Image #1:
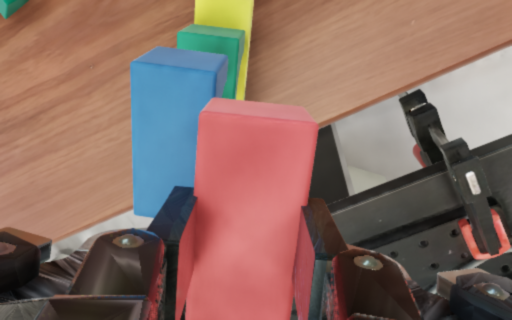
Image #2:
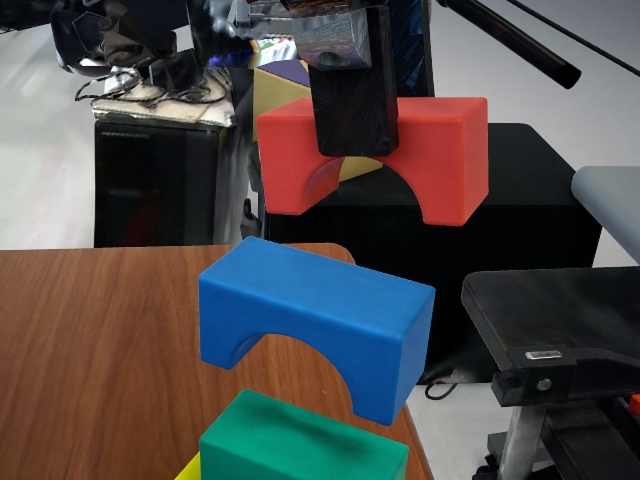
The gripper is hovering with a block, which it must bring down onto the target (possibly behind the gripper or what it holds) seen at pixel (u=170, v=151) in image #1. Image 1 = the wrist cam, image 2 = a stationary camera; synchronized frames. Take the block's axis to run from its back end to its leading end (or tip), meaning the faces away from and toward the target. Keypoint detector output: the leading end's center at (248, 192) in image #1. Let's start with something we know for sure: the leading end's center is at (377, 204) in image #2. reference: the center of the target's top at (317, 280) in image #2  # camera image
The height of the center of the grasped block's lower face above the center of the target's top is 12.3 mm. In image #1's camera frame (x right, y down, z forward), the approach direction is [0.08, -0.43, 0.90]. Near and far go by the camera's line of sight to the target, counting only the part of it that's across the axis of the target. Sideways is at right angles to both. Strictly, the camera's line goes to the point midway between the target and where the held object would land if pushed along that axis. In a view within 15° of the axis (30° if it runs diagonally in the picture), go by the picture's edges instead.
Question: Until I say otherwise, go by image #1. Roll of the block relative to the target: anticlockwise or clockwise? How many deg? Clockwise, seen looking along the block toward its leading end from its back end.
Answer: 1° anticlockwise
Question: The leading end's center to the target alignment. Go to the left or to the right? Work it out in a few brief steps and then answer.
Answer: Leading end at (248, 192), target at (170, 151)
Gap along the axis ≈ 12.3 mm
Pushed straight on, it lands at (251, 174)
Its miss has a component of 84.3 px to the right
Scale that way ≈ 2.83 px/mm
Offset = 84.3 / 2.83 = 29.8 mm
Final answer: Left
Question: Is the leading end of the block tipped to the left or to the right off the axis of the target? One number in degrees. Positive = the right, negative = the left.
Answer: -1
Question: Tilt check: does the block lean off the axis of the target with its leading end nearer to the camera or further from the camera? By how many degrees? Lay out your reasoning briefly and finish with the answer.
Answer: If it were straight, the block would be seen about 30° from end-on
It's seen about 20° from end-on
Its back end leans 30 - 20 = 10° nearer to the camera, so its leading end points further from the camera
Final answer: 10° further
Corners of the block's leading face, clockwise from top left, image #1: (211, 96), (305, 106), (281, 276), (198, 268)
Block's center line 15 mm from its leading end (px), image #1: (248, 209)
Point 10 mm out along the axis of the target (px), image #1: (162, 163)
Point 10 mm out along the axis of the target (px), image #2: (318, 248)
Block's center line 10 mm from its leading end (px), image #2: (375, 172)
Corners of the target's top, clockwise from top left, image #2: (194, 275), (248, 233), (438, 285), (402, 338)
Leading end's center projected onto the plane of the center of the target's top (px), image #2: (373, 241)
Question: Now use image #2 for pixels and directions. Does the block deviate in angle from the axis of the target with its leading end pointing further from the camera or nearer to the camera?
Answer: Nearer
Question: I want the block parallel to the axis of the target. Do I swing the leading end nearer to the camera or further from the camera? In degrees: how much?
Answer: 7° further
